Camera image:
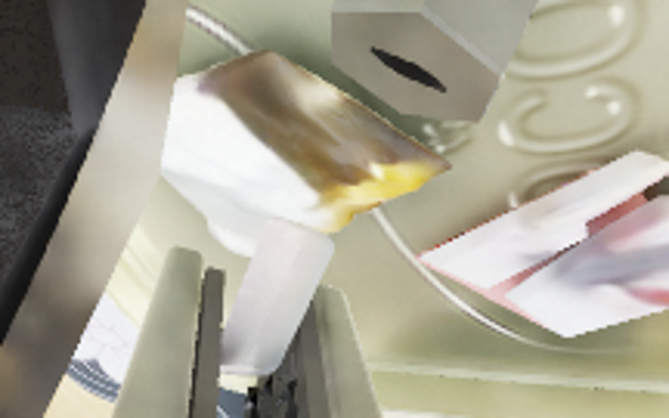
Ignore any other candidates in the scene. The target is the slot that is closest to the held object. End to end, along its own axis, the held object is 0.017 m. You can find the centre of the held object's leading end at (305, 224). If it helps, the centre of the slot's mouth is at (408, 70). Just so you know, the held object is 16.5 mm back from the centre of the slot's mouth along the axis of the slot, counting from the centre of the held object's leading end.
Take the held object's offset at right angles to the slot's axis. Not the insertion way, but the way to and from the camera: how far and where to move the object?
3.2 mm closer to the camera
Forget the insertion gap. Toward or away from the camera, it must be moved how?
Toward the camera
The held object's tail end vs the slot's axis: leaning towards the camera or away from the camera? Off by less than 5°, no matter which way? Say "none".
Away
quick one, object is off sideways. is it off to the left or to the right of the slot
to the left
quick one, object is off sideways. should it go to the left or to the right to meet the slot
to the right
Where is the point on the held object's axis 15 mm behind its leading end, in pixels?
(243, 363)
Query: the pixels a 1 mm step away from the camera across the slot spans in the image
5.4
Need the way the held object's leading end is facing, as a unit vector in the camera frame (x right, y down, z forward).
[0.41, -0.89, -0.20]
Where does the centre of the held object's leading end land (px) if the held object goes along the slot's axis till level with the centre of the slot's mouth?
(378, 73)
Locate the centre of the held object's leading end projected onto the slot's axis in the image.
(332, 229)
